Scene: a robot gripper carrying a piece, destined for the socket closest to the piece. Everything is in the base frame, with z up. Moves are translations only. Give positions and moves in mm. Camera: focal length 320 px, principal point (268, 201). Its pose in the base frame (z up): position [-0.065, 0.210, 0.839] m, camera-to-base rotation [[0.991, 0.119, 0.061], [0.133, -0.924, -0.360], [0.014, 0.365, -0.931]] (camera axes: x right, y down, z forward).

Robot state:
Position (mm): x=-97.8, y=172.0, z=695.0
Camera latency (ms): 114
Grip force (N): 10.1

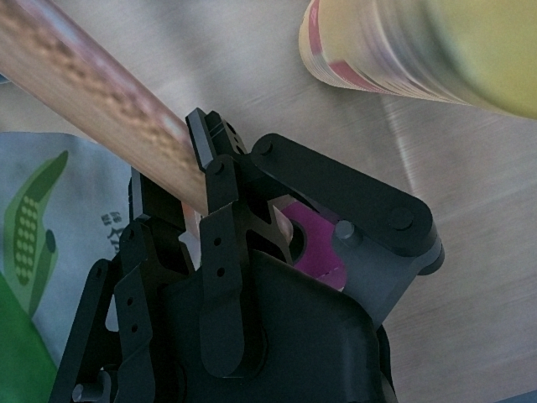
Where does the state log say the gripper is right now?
x=-97.8, y=172.0, z=695.0
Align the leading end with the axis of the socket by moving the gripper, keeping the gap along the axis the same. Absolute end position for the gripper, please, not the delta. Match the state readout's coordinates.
x=-97.5, y=171.9, z=695.4
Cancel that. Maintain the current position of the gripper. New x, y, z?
x=-97.8, y=172.0, z=695.0
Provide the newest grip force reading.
10.1 N
